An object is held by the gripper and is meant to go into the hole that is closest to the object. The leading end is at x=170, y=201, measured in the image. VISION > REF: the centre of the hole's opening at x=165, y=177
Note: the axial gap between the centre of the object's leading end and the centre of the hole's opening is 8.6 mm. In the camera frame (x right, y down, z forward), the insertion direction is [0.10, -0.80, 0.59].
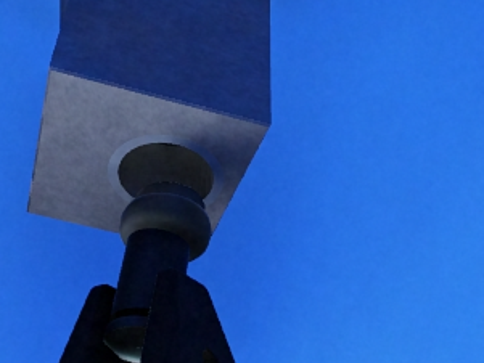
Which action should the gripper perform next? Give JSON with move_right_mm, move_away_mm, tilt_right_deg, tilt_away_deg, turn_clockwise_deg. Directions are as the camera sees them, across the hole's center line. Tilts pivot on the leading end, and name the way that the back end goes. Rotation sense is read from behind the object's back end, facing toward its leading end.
{"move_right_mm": -1.6, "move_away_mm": 2.0, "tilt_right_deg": 1, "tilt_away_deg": 0, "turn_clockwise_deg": 0}
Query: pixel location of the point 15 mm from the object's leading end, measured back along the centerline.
x=162, y=257
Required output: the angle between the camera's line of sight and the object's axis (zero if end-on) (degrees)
49°
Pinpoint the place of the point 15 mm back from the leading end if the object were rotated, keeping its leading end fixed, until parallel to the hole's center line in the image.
x=164, y=257
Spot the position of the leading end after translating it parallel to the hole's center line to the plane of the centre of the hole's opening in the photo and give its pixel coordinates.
x=173, y=171
